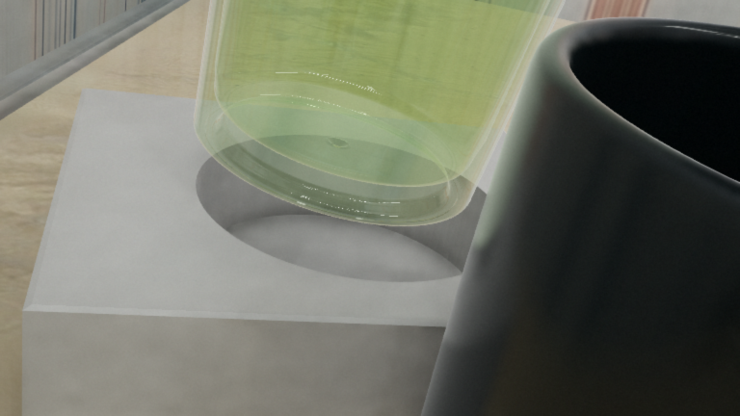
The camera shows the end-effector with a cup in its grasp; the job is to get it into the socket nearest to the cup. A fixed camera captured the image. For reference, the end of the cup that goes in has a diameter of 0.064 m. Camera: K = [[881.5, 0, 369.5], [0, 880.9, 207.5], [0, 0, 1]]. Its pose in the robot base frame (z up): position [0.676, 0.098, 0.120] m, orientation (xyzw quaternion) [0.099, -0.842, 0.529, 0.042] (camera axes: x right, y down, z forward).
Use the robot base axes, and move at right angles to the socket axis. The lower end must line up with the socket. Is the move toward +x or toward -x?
-x
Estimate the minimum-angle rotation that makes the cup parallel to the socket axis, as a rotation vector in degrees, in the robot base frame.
[-1, 6, 0]
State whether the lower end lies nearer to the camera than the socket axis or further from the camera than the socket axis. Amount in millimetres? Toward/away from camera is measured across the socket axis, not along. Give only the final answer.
3.6 mm further
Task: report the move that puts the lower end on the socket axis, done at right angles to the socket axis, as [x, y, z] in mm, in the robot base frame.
[-6.1, 3.1, 0.0]
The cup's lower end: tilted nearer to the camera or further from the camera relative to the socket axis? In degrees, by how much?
1 deg nearer
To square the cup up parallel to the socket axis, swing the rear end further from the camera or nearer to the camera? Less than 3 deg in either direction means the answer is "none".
none
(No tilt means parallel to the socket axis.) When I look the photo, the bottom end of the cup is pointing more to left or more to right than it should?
left
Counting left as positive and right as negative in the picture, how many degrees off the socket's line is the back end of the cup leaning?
-6°
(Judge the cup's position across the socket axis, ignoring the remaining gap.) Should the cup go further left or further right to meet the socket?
right
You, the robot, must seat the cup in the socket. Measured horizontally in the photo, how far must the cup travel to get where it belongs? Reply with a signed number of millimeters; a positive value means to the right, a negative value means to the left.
+5.8 mm
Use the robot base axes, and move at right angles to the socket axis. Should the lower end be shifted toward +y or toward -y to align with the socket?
+y
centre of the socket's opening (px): (354, 197)
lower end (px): (334, 156)
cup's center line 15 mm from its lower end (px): (353, 91)
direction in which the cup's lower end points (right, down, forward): [-0.28, 0.87, 0.41]
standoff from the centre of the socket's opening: 7.2 mm
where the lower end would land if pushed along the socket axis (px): (329, 186)
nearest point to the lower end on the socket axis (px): (359, 167)
